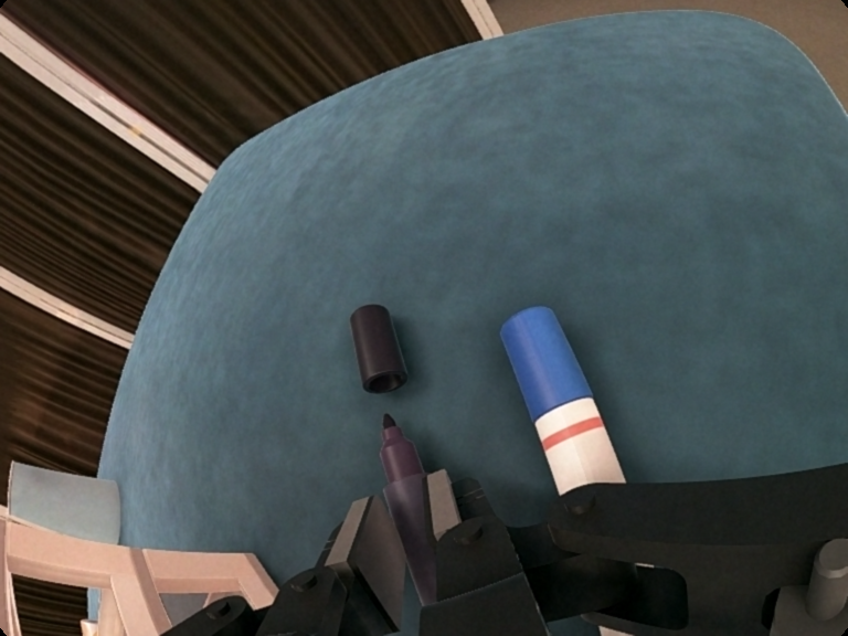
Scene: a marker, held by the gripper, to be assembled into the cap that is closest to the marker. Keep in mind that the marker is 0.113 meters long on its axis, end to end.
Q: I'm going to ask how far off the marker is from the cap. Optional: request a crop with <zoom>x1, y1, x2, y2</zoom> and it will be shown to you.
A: <zoom>260, 300, 440, 480</zoom>
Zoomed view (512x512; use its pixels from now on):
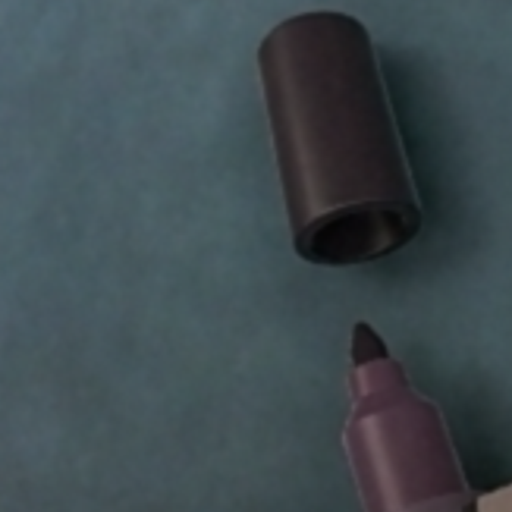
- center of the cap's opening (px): [358, 235]
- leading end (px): [359, 323]
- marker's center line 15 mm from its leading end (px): [394, 434]
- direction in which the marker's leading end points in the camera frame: [-0.32, -0.74, 0.59]
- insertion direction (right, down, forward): [-0.27, -0.78, 0.57]
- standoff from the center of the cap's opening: 13 mm
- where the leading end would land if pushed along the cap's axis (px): [336, 229]
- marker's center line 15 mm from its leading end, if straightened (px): [389, 437]
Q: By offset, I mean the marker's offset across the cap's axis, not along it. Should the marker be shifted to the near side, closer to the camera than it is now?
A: No
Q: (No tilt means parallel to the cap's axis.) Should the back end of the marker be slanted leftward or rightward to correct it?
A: It should be slanted leftward.
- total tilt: 4 deg
